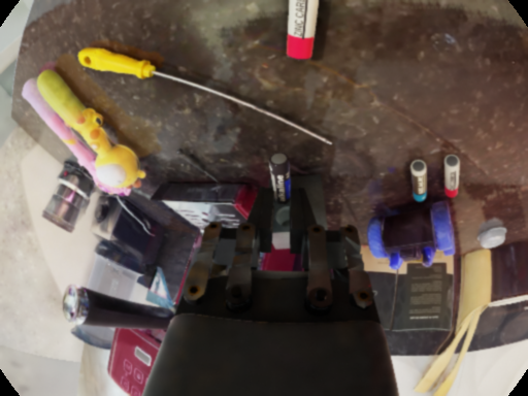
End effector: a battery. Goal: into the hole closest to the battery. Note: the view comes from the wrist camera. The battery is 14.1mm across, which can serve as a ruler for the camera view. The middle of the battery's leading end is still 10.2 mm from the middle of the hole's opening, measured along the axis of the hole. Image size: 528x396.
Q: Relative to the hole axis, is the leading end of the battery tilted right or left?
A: Left
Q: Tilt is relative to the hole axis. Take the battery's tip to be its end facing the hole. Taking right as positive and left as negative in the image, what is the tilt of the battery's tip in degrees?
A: -4°
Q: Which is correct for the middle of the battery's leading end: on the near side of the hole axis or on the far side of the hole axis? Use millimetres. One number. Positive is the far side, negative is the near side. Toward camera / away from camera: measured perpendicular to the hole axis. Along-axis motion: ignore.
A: 12.0
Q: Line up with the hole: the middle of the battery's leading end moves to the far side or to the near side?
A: Near side
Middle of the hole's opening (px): [286, 216]
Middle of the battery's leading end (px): [283, 199]
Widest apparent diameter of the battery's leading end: 15 px
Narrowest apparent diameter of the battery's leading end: 13 px
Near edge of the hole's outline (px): [289, 226]
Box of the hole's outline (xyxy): [275, 206, 297, 226]
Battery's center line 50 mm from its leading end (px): [278, 158]
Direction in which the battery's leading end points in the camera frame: [0.13, 0.57, 0.81]
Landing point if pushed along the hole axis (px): [284, 204]
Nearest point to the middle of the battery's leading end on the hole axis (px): [285, 211]
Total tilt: 6°
